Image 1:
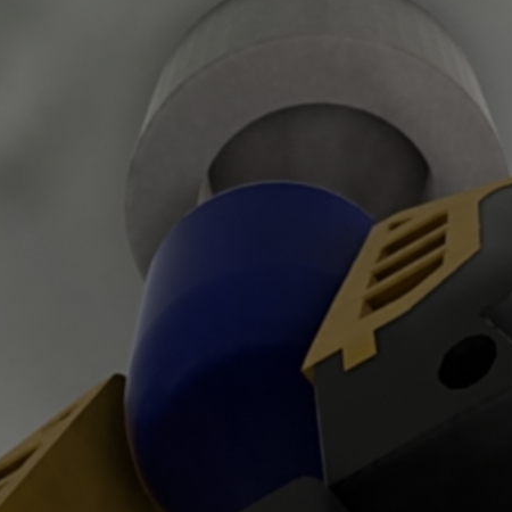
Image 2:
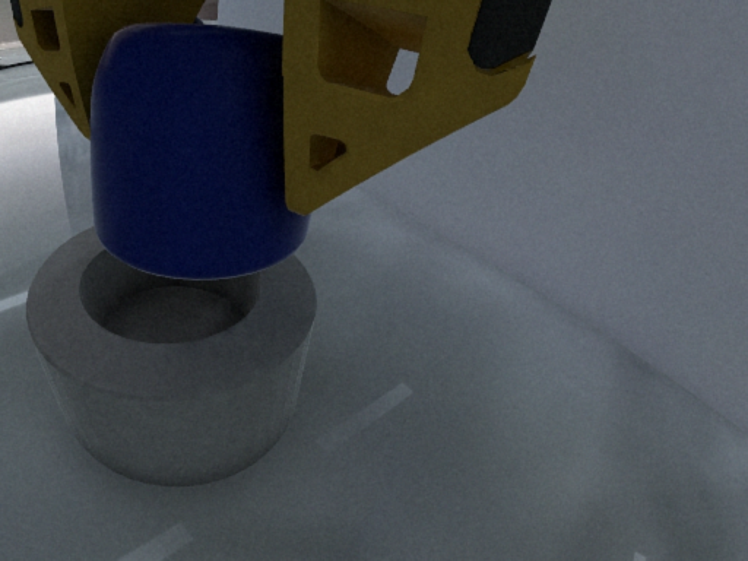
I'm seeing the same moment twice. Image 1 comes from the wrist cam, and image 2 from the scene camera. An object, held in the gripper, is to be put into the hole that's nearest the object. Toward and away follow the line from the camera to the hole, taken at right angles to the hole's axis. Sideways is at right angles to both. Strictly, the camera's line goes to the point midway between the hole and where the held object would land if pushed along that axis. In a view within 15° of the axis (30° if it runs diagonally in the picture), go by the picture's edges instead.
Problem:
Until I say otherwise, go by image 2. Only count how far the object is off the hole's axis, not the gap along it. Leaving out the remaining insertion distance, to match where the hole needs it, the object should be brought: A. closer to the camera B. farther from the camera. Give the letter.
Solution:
B
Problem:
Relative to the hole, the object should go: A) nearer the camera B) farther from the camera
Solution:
B
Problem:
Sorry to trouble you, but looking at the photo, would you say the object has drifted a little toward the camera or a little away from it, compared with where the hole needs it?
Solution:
toward
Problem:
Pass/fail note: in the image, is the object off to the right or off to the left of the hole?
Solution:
Off to the right
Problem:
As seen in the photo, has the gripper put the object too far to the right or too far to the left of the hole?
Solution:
It has put it too far to the right.
